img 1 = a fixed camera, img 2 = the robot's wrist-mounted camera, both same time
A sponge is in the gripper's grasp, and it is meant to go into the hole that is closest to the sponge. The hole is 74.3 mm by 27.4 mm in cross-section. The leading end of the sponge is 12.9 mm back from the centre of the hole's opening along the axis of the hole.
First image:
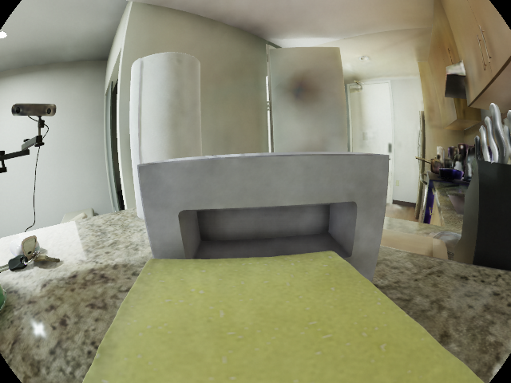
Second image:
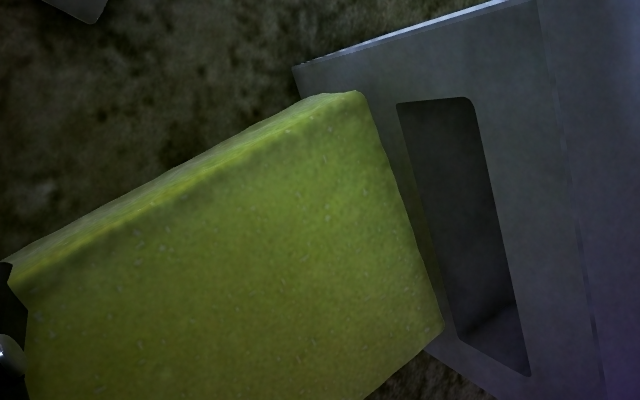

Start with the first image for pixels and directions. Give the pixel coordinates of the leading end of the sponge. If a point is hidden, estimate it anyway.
(244, 281)

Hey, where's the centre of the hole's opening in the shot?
(272, 238)

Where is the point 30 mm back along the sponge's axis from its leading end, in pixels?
(259, 344)

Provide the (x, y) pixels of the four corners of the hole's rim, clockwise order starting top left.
(177, 210), (358, 199), (351, 256), (187, 269)

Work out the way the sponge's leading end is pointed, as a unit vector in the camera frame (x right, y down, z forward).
[-0.17, -0.17, 0.97]

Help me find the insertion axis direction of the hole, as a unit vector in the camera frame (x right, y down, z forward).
[-0.05, -0.20, 0.98]

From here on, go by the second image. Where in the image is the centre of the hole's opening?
(463, 240)

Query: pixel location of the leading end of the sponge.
(386, 211)

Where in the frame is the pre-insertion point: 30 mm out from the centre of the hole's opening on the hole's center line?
(368, 296)

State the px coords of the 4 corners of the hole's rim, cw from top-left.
(394, 102), (471, 96), (534, 382), (458, 339)

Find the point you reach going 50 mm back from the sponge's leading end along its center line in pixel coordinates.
(218, 328)

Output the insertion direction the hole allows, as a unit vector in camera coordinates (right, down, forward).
[0.84, -0.40, 0.36]

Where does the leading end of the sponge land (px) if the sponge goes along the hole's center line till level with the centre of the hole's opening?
(424, 192)

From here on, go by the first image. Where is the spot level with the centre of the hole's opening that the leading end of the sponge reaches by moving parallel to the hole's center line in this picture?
(244, 263)

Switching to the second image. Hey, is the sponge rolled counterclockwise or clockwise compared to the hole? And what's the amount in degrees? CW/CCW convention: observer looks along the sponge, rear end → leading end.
clockwise, 3°

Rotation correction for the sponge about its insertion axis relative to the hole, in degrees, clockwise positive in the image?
-3

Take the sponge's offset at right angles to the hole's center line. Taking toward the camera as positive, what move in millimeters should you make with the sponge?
4.0 mm

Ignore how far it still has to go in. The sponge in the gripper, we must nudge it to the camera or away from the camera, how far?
To the camera, 4.0 mm.

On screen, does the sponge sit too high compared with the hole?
Yes

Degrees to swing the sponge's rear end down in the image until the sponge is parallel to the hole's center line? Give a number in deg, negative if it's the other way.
-7

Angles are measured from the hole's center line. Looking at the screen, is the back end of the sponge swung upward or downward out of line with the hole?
downward

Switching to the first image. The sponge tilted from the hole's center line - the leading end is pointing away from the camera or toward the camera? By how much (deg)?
away, 1°

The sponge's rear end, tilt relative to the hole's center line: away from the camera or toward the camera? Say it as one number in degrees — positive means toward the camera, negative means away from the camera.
1
